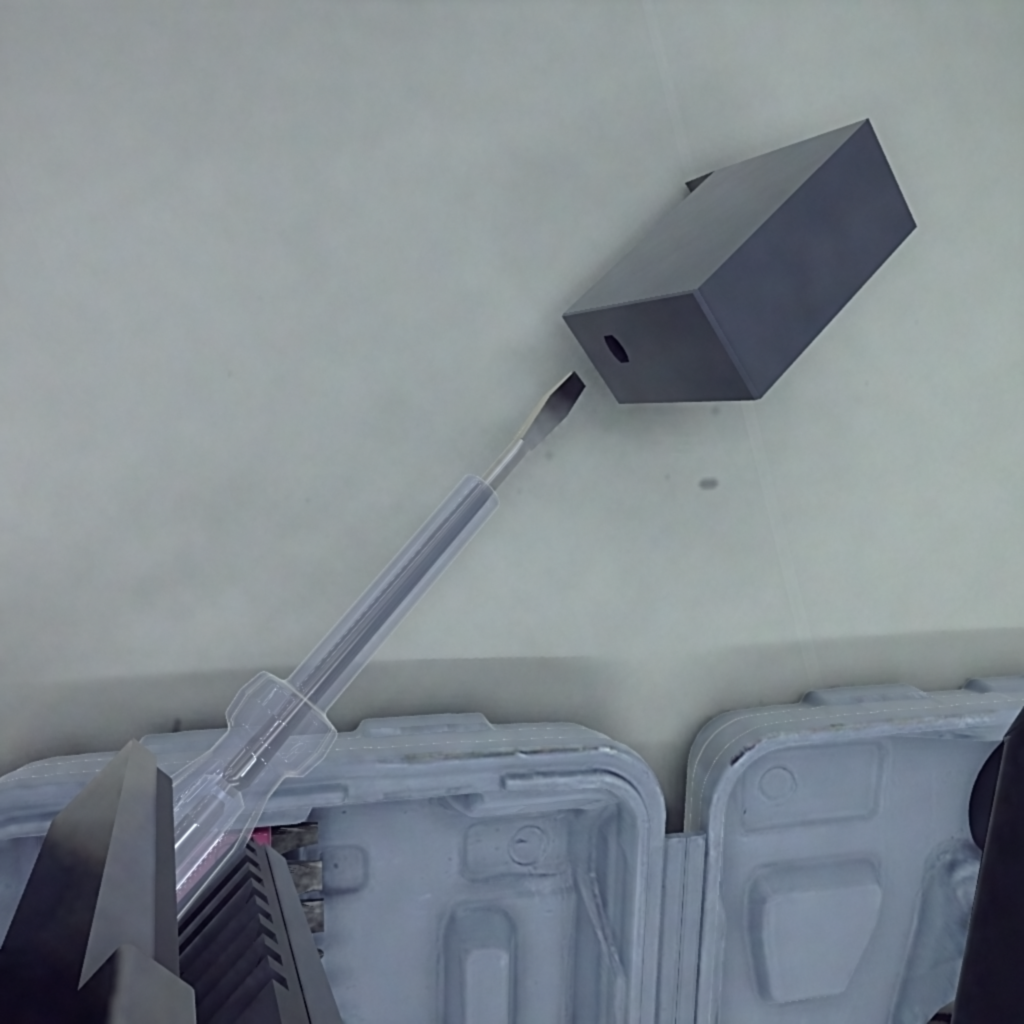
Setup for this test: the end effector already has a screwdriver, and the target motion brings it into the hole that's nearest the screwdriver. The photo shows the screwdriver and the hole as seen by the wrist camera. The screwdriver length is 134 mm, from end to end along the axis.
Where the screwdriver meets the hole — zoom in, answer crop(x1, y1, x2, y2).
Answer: crop(430, 270, 700, 540)
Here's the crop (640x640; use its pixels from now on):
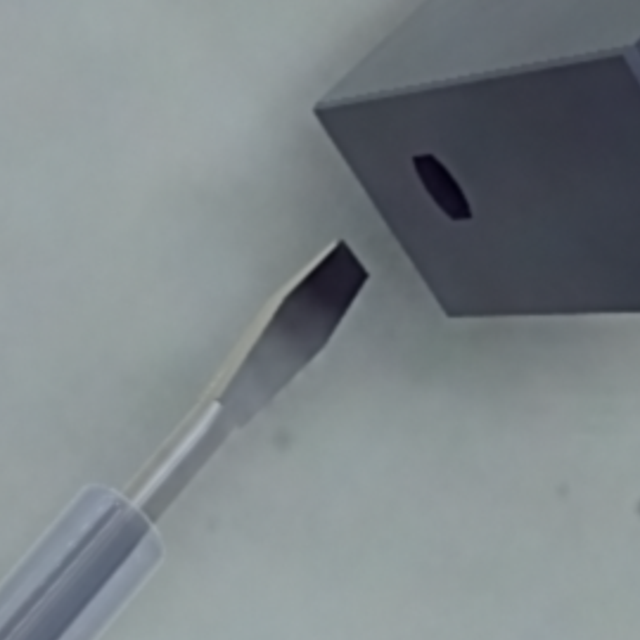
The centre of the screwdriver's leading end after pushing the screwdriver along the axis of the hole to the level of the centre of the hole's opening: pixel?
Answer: [419, 192]
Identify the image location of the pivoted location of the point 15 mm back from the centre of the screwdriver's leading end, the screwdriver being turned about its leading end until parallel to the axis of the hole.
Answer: [192, 415]
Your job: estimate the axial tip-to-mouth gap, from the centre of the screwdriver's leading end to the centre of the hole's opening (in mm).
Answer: 6.5
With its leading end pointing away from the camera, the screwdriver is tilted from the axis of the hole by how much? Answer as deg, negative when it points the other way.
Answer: 2
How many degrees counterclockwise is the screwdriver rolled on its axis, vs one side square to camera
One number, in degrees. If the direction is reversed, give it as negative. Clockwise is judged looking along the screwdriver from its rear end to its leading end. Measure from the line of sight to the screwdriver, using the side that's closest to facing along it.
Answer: -24
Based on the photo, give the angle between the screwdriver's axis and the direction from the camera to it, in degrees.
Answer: 61
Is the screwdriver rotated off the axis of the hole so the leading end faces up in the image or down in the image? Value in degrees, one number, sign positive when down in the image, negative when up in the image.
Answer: -4
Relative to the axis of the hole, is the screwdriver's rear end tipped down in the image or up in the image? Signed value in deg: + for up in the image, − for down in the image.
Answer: -4
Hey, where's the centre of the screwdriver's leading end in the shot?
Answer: [353, 257]
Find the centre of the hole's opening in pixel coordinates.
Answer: [442, 187]
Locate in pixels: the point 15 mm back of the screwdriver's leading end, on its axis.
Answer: [208, 425]
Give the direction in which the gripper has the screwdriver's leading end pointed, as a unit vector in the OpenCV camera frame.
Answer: [0.60, -0.72, 0.35]
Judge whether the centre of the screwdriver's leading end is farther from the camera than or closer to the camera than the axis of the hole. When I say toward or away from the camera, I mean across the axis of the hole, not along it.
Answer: Farther
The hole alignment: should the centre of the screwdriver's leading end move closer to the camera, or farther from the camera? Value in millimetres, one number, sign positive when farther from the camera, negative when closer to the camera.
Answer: -2.4
